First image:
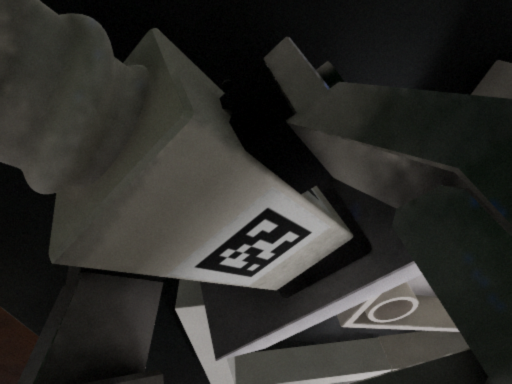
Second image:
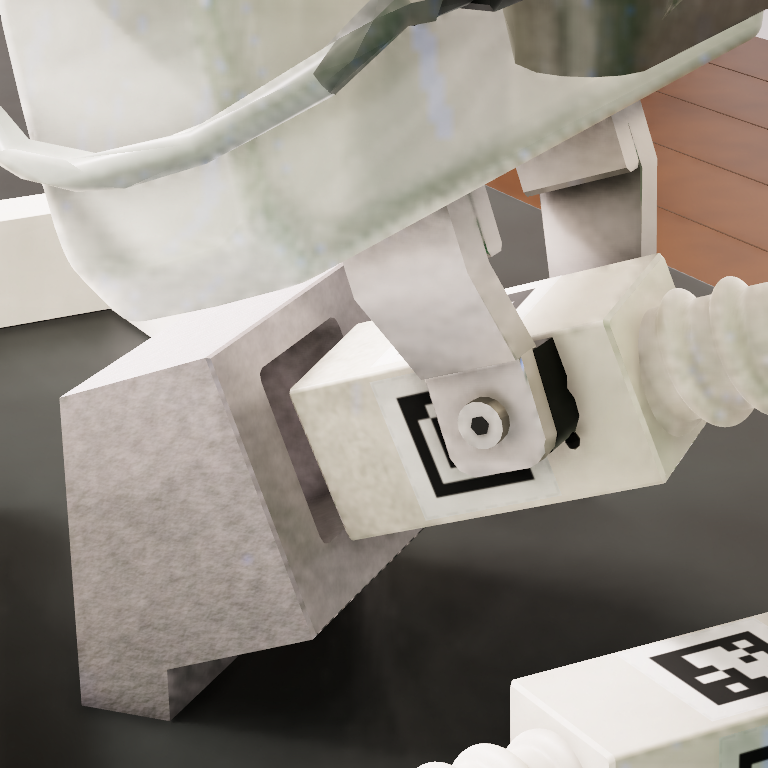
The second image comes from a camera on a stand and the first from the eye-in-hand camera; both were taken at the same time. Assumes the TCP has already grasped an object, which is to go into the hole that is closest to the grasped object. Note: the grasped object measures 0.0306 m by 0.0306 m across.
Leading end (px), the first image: (291, 226)
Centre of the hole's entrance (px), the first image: (302, 230)
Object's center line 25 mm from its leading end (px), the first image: (247, 203)
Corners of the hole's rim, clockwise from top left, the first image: (251, 216), (320, 165), (375, 250), (282, 300)
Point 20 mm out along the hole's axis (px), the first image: (269, 217)
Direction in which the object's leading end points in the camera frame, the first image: [0.57, 0.34, 0.75]
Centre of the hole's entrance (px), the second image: (329, 427)
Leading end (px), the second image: (352, 430)
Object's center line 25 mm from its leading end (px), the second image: (472, 405)
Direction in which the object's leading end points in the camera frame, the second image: [-0.84, 0.19, 0.51]
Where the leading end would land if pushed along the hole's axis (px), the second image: (337, 434)
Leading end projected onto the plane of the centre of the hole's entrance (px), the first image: (295, 228)
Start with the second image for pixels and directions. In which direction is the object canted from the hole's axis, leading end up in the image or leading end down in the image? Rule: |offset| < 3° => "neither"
neither
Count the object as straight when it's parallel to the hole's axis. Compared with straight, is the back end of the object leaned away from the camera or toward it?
Toward the camera
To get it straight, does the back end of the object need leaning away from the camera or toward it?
Away from the camera
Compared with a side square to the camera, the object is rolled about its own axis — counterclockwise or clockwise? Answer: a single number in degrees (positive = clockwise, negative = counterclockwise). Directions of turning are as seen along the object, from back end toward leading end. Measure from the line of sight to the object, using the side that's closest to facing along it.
-20
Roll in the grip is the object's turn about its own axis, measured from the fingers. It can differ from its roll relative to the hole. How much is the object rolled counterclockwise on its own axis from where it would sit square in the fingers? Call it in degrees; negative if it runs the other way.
8
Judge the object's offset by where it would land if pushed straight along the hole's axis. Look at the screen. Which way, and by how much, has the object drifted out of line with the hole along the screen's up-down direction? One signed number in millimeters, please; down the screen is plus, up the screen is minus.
+1.5 mm
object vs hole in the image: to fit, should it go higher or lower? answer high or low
high
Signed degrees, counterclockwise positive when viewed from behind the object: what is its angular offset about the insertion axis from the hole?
+5
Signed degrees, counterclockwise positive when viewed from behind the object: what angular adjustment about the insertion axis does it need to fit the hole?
-5
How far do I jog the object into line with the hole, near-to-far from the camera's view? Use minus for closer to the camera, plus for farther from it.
-2.3 mm
